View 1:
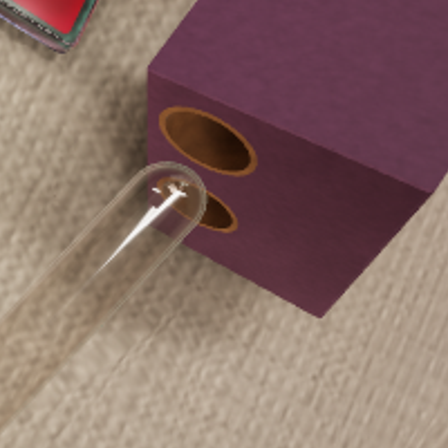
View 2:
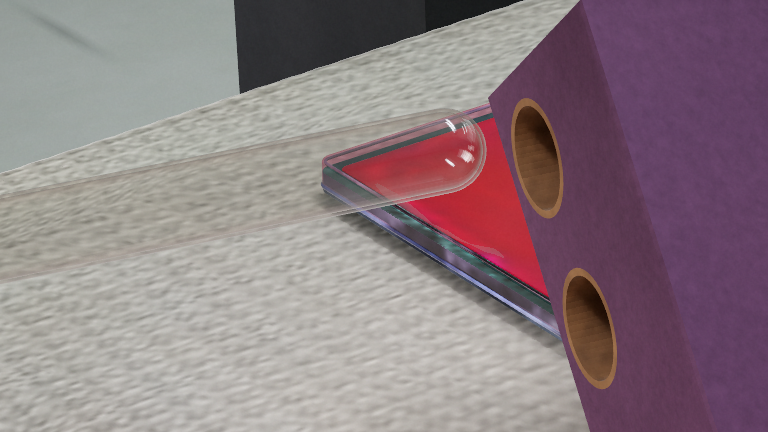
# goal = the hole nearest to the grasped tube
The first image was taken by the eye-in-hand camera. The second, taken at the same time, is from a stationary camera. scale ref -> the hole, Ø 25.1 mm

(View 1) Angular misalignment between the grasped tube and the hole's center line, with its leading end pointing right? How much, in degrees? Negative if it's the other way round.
+7
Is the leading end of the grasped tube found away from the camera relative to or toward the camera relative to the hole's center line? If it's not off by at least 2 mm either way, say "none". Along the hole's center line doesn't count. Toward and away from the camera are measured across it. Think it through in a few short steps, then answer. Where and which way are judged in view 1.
View 1: leading end at [190, 173], hole at [206, 142]
View 2: leading end at [484, 142], hole at [536, 158]
Let g be the gap along the axis, d the offset away from view 1's camera, and s the offset to the right in view 1
s ≈ 1.5 mm
In view 1 it looks 8.6 mm out along the axis: 0.9 g + 0.44 d = 8.6
In view 2 it looks -6.2 mm across the axis (down is positive): 1.0 d - 0.01 s = -6.2
Solving: g = 12.6 mm, d = -6.2 mm
Answer: Toward
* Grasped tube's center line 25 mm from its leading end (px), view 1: [126, 241]
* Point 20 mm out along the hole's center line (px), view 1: [164, 199]
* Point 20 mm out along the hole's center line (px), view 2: [458, 175]
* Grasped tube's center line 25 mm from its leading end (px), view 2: [381, 163]
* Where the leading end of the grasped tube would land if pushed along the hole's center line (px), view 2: [533, 132]
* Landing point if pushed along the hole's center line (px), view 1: [217, 136]
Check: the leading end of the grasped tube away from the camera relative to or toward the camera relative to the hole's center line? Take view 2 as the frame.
Toward
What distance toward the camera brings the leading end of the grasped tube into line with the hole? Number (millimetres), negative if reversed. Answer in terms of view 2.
-1.4
